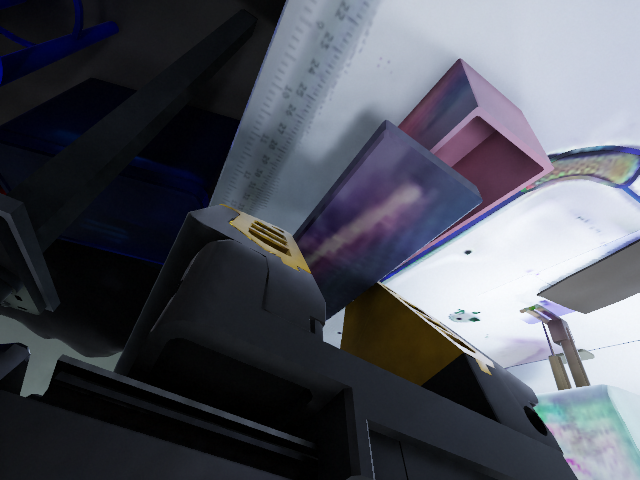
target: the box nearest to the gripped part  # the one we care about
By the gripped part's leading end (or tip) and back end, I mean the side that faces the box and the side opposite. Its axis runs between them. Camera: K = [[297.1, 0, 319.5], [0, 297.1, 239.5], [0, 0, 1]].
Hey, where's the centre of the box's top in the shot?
(402, 227)
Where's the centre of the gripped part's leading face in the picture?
(340, 248)
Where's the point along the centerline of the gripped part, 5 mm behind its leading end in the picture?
(338, 257)
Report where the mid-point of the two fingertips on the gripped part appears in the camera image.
(320, 268)
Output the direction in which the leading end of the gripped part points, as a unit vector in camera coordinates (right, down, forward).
[0.15, -0.66, 0.74]
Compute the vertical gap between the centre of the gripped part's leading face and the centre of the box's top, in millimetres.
9.7 mm
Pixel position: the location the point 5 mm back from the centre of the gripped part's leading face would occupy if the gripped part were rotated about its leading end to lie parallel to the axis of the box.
(338, 258)
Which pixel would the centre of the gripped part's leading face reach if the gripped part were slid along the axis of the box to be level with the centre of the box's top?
(342, 230)
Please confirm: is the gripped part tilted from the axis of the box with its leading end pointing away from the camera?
yes
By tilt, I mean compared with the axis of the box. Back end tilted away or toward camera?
toward
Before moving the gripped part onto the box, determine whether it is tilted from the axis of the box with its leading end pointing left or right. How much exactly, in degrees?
left, 1 deg
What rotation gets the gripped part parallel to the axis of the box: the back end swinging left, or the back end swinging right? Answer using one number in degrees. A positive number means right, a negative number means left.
-1
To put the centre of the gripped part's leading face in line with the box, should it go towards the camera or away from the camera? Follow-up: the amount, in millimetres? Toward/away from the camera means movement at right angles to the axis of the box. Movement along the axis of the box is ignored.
towards, 4.2 mm
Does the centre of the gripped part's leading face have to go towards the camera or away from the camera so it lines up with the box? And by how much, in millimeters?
towards, 4.2 mm
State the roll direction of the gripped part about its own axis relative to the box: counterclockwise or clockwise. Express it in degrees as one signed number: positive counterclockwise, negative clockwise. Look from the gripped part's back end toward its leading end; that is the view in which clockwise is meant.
0
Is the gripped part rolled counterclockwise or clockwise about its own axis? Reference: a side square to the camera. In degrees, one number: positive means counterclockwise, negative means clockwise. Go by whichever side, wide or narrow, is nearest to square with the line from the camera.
-28
